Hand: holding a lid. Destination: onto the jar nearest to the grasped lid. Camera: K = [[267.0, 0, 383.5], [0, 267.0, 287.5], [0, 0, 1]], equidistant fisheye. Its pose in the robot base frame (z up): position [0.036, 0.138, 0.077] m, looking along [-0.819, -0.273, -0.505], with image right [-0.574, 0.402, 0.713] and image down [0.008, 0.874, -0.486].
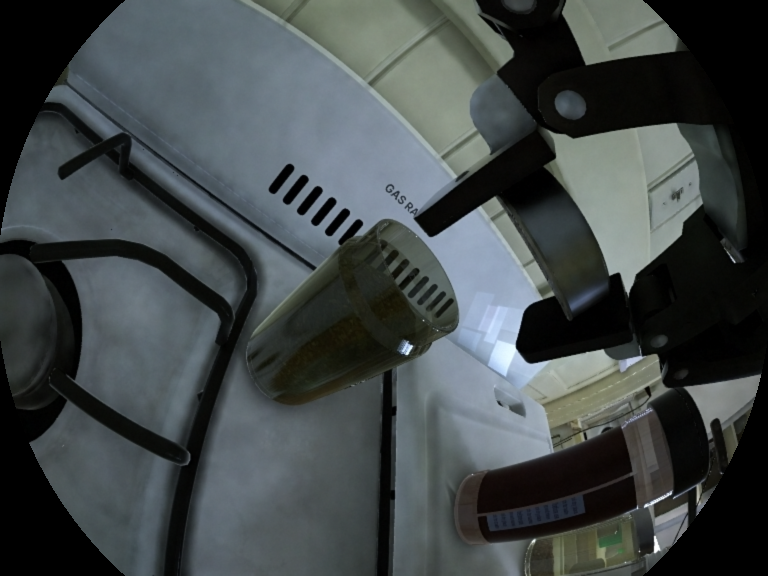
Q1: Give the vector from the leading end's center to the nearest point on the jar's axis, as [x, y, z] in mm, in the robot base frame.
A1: [6.3, -10.4, 0.0]

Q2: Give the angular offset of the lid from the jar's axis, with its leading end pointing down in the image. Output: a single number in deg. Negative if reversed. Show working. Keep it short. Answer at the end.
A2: Leading end at (530, 249)
10 mm back along its center line: (558, 231)
If it were straight, that would be at (558, 231)
The difference has a component of 0.1 px up in the image
At about 3.56 px/mm, that's 0.1 / 3.56 = 0.0 mm
Its tail end leans asin(0.0 / 10) = 0° that way
Answer: 0

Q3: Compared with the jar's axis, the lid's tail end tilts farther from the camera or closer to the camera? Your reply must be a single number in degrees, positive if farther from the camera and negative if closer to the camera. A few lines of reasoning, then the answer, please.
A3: If it were straight, the lid would be seen about 91° from end-on
It's seen about 91° from end-on
Its tail end leans 91 - 91 = 0°
Answer: 0

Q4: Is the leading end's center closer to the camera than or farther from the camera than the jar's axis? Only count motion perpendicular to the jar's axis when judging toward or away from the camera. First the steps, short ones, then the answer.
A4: Leading end at (530, 249), jar at (422, 271)
Gap along the axis ≈ 30.8 mm
Pushed straight on, it lands at (445, 301)
Its miss has a component of 4.5 px farther from the camera
Scale that way ≈ 1.15 px/mm
Offset = 4.5 / 1.15 = 3.9 mm
Answer: farther

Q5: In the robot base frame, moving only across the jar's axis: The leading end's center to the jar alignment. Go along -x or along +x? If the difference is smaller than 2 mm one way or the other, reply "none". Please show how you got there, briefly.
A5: Move down in the image ≈ -11.4 mm, along [-0.21, 0.98, 0.00]
Move farther from the camera ≈ -3.9 mm, along [-0.98, -0.21, 0.00]
x: -11.4 × -0.21 + -3.9 × -0.98 = 6.2 mm
Answer: +x

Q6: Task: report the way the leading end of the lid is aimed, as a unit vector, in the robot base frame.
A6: [0.01, 0.00, -1.00]
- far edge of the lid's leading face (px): (527, 246)
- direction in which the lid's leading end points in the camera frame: [-0.72, 0.49, 0.49]
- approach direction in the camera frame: [-0.71, 0.49, 0.51]
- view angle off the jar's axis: 69°
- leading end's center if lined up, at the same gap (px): (508, 214)
